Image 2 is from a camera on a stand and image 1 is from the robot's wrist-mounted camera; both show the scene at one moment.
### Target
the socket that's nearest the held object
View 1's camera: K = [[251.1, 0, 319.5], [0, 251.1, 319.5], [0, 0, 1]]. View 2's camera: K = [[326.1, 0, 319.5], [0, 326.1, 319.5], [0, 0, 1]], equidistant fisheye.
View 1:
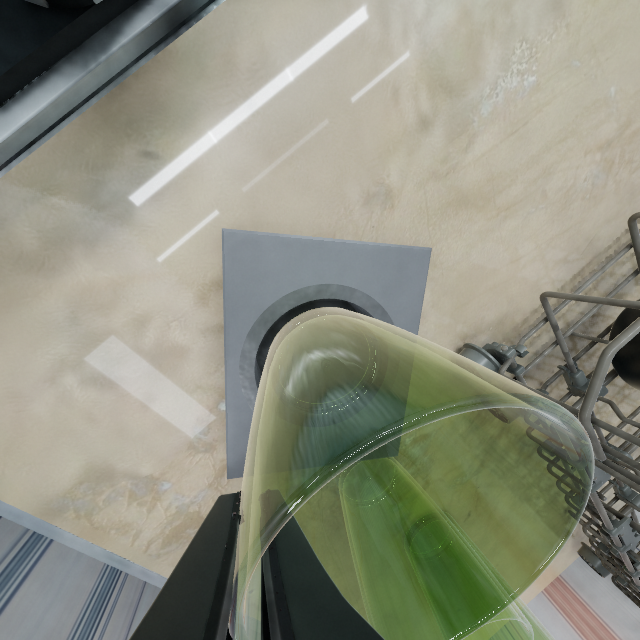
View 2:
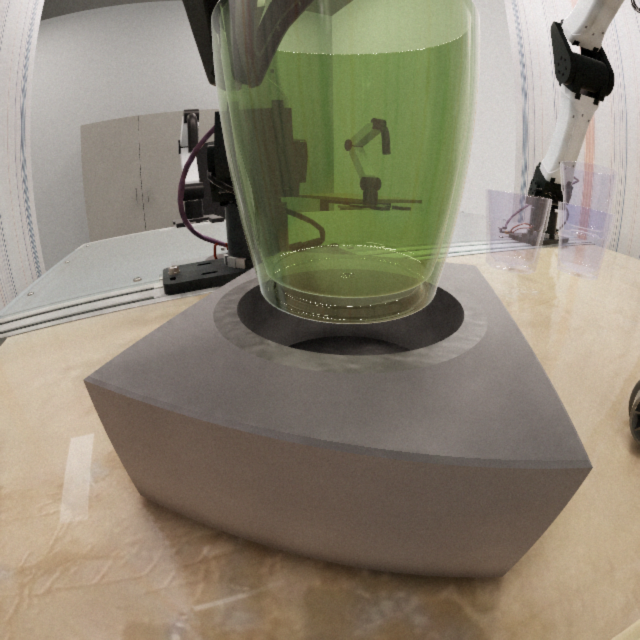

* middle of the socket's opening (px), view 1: [325, 366]
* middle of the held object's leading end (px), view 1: [324, 361]
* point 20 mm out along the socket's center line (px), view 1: [336, 383]
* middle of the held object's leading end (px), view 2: [347, 283]
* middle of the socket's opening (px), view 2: [351, 298]
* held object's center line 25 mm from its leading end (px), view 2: [349, 214]
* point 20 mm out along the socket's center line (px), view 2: [352, 240]
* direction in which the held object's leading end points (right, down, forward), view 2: [0.01, 0.88, 0.48]
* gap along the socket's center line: 3.5 mm
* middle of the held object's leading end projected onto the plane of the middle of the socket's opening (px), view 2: [347, 293]
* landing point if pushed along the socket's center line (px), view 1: [322, 358]

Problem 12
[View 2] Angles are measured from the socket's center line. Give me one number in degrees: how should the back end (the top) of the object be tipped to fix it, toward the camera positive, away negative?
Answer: -5°

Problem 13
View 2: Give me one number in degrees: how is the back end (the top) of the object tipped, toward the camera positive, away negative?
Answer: +5°

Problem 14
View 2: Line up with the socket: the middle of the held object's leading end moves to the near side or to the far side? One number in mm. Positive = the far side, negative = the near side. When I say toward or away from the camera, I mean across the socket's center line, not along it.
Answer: -5.3

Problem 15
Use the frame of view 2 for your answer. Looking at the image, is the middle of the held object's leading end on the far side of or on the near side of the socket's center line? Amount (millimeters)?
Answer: 5.3 mm to the far side

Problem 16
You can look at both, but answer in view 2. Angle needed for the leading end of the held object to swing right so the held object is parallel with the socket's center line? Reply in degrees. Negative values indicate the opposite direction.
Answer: 0

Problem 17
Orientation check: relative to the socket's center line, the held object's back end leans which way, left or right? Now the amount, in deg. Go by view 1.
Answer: 1° right

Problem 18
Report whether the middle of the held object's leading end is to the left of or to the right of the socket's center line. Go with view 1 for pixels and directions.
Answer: left

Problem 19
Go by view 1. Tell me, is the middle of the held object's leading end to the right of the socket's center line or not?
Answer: no
